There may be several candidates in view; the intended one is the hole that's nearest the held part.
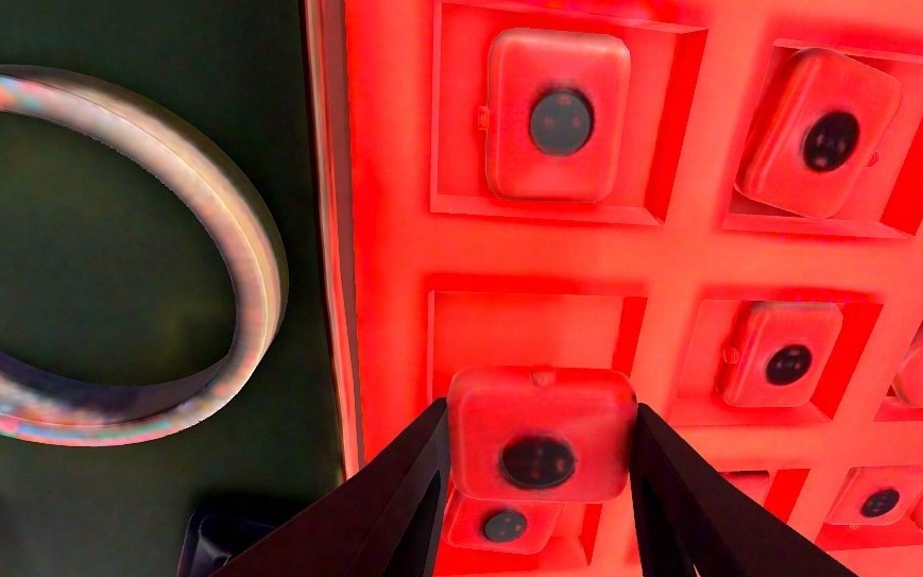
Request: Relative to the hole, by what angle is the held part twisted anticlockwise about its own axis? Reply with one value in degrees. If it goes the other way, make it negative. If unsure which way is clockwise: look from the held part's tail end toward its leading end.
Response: 5
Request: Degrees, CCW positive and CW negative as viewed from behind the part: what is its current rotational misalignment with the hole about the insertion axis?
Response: 5°
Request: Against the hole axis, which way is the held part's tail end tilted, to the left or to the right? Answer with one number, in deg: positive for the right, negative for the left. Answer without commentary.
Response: -9
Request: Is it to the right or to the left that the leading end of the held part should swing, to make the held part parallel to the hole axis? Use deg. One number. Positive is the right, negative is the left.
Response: -9
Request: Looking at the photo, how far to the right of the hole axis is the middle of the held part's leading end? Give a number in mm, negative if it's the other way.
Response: -1.3
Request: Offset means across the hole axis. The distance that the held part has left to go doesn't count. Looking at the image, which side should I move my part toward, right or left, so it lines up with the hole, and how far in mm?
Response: Right, 1.3 mm
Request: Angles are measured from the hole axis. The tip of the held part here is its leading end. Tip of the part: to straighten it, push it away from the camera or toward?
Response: Toward
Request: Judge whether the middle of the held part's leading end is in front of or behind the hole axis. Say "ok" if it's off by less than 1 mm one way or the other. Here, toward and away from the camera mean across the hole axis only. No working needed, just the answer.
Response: in front
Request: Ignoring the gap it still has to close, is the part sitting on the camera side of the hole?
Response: Yes
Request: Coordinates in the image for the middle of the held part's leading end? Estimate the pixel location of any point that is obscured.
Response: (540, 423)
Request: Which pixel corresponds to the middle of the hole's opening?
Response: (533, 365)
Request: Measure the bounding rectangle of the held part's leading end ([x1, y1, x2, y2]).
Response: [449, 360, 637, 479]
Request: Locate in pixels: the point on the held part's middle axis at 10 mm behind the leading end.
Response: (540, 457)
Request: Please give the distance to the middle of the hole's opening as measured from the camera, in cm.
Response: 14.4 cm
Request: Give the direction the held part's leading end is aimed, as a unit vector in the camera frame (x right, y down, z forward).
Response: [0.02, -0.41, 0.91]
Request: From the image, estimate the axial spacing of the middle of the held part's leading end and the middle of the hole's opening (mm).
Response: 29.2 mm
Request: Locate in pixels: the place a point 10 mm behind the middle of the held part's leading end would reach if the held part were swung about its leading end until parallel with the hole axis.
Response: (547, 457)
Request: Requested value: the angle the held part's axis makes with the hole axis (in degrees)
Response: 9°
